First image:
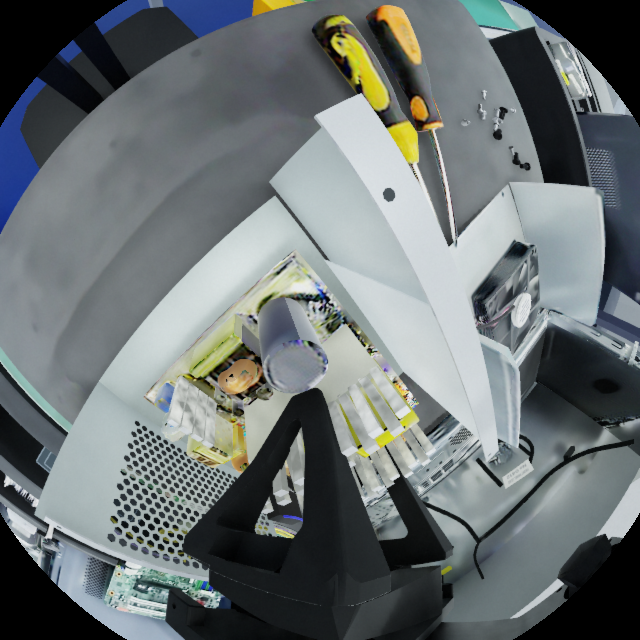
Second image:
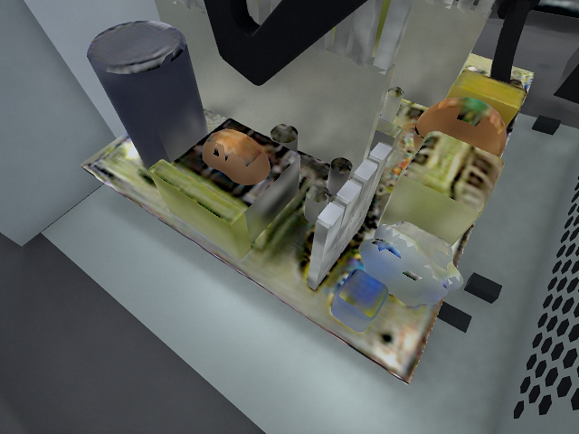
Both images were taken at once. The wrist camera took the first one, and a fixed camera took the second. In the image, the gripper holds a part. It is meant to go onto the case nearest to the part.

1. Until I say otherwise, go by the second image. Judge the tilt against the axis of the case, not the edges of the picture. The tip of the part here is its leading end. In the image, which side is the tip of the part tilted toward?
Left

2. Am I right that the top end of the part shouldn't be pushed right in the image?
Yes

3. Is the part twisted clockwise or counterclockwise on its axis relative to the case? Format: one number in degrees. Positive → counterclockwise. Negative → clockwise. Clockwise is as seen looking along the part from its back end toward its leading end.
2

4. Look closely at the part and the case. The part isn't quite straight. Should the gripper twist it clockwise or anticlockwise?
clockwise

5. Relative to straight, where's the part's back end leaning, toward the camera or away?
It's leaning toward the camera.

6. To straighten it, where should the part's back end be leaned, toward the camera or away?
It should be leaned away from the camera.

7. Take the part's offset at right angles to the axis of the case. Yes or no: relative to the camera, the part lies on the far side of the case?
Yes

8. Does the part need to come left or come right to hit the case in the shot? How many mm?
Left, 6.2 mm

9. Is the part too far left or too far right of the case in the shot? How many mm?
Right, 6.2 mm
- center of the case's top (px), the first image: [261, 383]
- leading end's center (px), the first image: [298, 407]
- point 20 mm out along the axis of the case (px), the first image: [267, 405]
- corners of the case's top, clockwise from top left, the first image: [275, 194], [404, 371], [262, 482], [97, 380]
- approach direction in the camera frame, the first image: [-0.32, -0.35, 0.88]
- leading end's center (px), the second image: [337, 116]
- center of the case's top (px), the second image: [319, 179]
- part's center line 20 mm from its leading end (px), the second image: [346, 65]
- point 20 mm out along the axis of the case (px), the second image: [318, 135]
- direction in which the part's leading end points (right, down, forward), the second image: [-0.01, 0.55, 0.83]
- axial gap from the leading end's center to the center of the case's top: 9.9 mm
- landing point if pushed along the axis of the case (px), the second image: [336, 137]
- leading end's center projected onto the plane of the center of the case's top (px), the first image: [294, 397]

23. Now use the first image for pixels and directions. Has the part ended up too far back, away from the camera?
Yes
